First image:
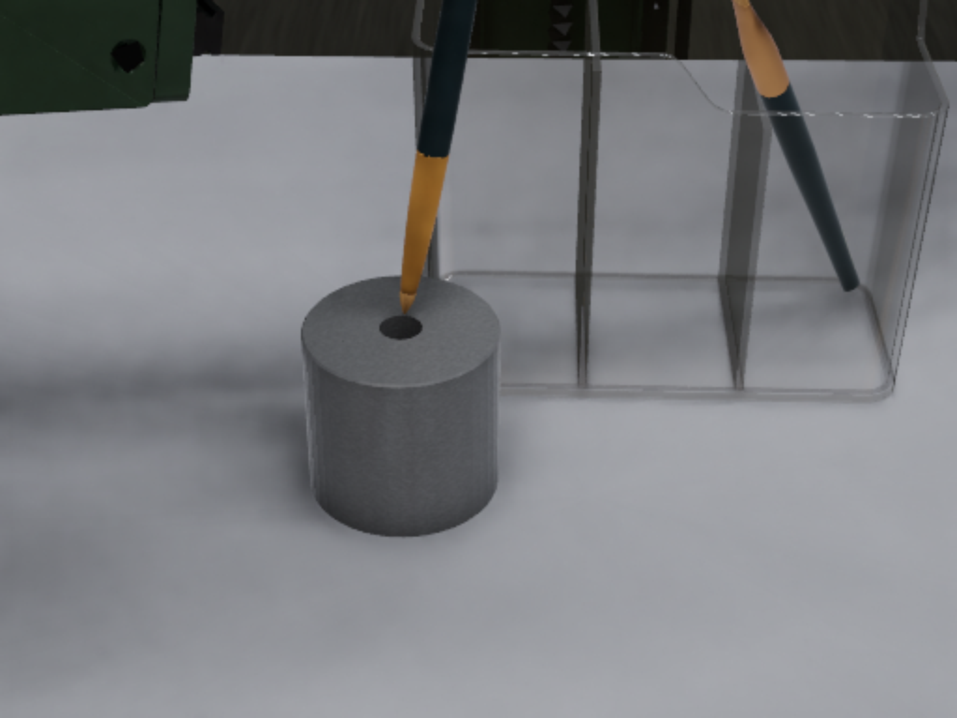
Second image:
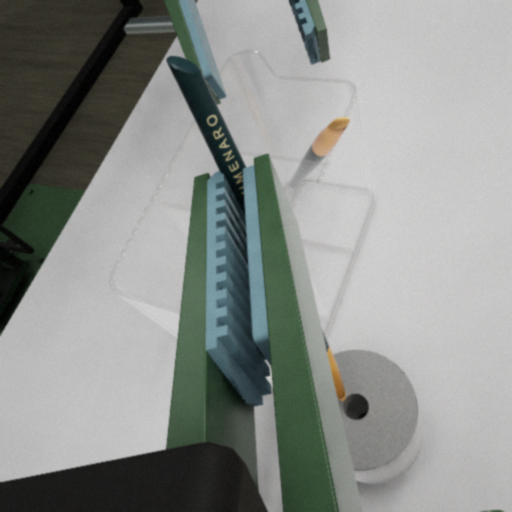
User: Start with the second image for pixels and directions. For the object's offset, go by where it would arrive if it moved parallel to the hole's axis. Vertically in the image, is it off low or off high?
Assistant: High

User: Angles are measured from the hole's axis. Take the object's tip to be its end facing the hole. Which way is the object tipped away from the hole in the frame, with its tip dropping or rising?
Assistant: dropping

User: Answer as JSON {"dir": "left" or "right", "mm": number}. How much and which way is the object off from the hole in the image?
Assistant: {"dir": "left", "mm": 4}

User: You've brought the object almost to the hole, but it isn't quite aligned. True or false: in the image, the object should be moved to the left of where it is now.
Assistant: False

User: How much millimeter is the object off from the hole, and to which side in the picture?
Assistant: 4 mm to the left
